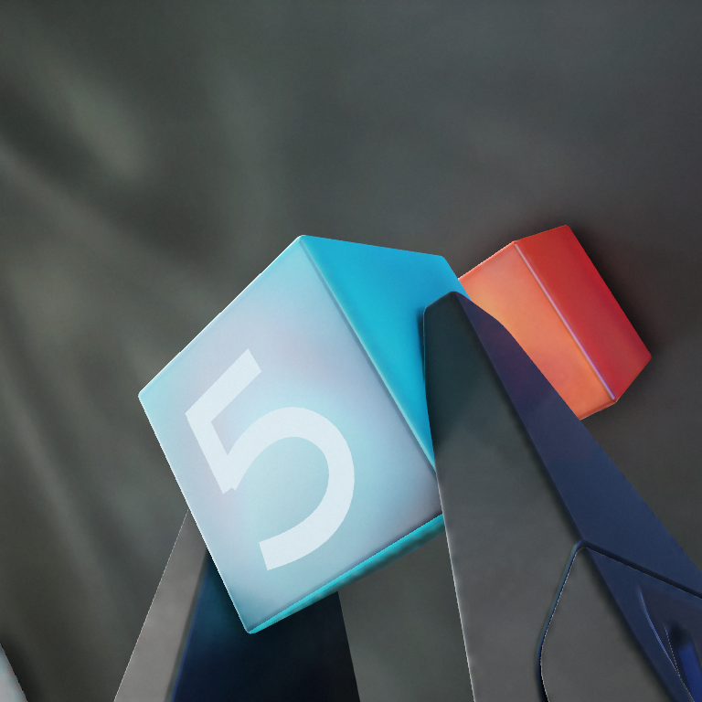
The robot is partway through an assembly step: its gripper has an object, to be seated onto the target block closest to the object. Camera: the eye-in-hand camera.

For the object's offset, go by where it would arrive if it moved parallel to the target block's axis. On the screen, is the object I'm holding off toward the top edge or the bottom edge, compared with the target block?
top

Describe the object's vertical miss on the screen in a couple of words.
Too far up

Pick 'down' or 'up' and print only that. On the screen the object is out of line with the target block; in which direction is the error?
up

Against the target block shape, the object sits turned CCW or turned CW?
CCW

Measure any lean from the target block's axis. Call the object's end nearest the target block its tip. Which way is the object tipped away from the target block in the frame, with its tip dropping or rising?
dropping

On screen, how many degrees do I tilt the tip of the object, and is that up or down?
10°, up

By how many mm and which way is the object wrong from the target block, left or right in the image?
1.4 mm right

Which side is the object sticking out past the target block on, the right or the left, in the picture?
right

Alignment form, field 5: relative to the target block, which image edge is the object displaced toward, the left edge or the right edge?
Right edge

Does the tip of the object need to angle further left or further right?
Further left

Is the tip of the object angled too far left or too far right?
Too far right

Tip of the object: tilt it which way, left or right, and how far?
4° to the left

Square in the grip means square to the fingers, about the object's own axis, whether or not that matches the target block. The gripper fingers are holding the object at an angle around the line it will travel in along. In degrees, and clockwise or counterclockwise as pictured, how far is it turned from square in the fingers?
8 degrees, counterclockwise

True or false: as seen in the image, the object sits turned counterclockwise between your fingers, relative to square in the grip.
True

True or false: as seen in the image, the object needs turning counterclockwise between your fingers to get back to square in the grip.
False
